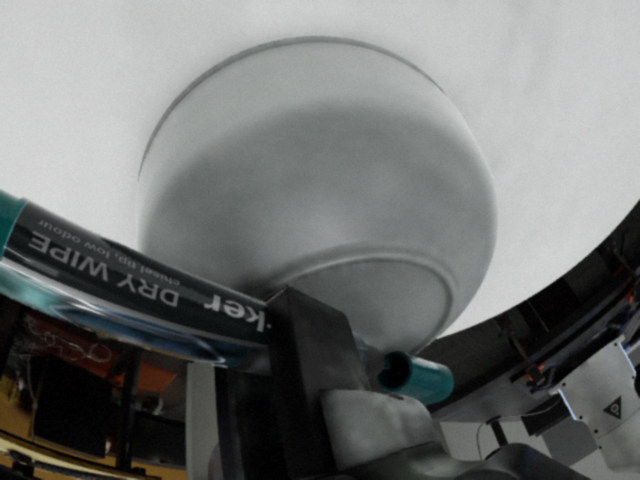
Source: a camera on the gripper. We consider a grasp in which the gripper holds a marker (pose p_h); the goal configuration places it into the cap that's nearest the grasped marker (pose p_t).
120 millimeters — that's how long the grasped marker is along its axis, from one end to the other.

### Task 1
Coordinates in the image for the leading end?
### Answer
(386, 364)
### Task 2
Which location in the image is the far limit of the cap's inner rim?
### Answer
(380, 366)
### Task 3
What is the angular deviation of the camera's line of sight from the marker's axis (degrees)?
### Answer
29.2°
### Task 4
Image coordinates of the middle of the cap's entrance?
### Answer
(393, 371)
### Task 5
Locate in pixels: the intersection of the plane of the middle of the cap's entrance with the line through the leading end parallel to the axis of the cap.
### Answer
(400, 369)
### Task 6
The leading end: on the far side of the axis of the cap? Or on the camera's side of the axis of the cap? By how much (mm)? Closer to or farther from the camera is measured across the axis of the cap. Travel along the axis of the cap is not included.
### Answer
Camera's side, 2.8 mm
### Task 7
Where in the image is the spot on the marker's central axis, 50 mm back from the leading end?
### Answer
(282, 342)
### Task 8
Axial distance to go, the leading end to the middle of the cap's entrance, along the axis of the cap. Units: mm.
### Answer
10.3 mm
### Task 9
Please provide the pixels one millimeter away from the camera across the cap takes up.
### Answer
2.2
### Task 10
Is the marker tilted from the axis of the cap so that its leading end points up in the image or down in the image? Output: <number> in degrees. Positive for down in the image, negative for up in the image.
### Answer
-4.7
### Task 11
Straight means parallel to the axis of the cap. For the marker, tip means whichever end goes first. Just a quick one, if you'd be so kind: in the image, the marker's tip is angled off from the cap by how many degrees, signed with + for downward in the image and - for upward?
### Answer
-4.7°
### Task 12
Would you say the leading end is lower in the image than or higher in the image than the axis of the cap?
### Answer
Higher
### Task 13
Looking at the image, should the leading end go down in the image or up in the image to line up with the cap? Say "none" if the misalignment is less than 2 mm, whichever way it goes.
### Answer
none
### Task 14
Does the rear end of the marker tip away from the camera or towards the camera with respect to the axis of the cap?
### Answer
Towards
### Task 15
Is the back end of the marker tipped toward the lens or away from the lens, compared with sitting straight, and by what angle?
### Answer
Toward the lens, 5.5°
